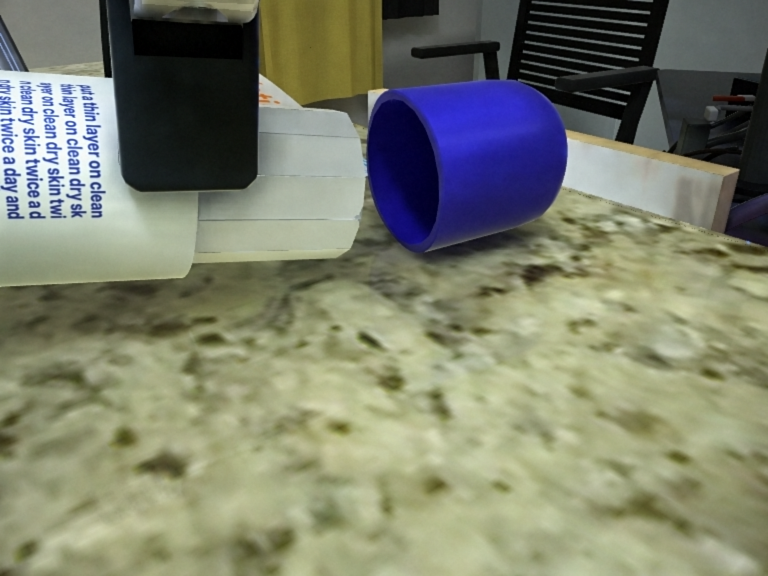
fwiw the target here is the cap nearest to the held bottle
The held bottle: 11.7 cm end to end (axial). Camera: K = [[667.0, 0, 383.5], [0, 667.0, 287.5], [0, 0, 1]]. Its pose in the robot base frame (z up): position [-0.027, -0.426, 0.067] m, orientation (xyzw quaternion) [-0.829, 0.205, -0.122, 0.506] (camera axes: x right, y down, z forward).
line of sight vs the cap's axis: 63°
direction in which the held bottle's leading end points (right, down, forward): [0.89, -0.06, 0.46]

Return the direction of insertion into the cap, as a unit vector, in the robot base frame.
[1.00, 0.00, 0.01]

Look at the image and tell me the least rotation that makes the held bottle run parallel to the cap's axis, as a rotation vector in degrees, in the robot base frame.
[0, -10, 2]
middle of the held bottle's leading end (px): [334, 184]

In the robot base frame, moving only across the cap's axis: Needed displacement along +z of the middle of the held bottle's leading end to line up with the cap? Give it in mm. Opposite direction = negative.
-0.5

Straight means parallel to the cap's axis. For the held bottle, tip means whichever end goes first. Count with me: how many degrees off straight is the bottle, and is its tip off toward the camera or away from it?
2 degrees, away from the camera.

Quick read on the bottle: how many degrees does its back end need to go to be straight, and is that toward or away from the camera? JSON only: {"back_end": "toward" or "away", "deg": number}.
{"back_end": "away", "deg": 2}

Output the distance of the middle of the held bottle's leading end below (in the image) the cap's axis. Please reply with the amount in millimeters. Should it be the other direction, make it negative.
-0.3

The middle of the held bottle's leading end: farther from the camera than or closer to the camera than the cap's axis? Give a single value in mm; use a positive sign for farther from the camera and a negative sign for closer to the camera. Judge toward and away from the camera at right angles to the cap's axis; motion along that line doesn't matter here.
-0.9
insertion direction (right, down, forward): [0.89, -0.23, 0.40]
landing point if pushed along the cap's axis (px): [402, 172]
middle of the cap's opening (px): [400, 173]
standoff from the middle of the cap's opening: 17.4 mm

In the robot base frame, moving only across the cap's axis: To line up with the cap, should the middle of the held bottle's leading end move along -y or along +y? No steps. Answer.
+y

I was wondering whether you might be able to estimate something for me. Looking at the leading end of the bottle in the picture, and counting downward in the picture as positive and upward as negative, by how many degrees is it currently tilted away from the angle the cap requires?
+10°
